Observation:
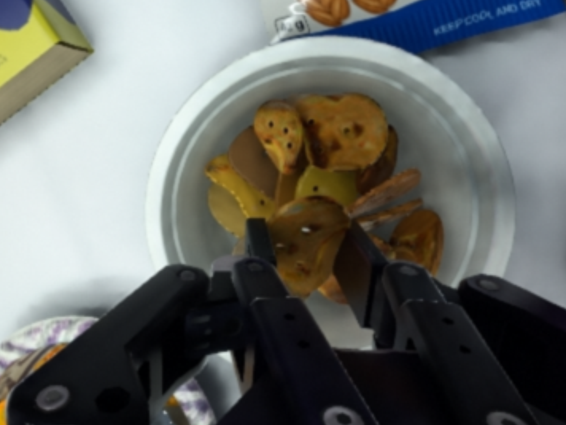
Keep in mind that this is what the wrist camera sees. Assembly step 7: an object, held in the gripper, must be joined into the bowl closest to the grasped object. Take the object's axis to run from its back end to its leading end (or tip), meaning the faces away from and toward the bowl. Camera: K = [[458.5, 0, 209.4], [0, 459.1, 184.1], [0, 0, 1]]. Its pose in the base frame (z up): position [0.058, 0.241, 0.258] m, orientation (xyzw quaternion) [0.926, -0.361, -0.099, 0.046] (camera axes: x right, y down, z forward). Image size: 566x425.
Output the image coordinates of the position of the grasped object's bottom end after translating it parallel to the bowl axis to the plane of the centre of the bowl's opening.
(294, 226)

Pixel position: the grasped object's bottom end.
(297, 245)

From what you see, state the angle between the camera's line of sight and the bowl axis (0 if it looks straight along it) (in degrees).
15°

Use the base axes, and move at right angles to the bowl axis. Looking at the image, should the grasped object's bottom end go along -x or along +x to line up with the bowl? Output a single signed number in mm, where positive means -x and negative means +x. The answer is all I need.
-8

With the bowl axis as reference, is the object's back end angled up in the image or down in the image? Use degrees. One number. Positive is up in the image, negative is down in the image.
-34

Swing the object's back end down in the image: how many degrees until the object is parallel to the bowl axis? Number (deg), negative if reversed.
-34

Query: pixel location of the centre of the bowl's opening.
(318, 224)

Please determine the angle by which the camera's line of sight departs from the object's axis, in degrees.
51°

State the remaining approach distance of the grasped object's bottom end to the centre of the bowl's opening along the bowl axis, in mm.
Unclear when looking along the axis: roughly 24 to 45 mm. A look from the side would settle it.

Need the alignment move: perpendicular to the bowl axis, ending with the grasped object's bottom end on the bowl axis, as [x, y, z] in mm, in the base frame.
[8.3, -5.8, 0.0]

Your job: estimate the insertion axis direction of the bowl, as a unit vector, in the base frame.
[0.00, 0.00, -1.00]

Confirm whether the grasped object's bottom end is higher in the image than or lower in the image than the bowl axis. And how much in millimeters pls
Lower, 1 mm

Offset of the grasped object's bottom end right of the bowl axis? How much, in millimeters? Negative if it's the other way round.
-10

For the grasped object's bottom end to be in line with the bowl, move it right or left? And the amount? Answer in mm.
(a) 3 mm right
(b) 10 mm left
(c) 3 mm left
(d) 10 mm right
d

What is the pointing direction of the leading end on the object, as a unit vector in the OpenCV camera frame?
[0.13, -0.68, 0.72]

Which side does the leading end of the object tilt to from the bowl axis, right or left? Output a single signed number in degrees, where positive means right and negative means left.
0

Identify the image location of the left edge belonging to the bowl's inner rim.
(159, 218)
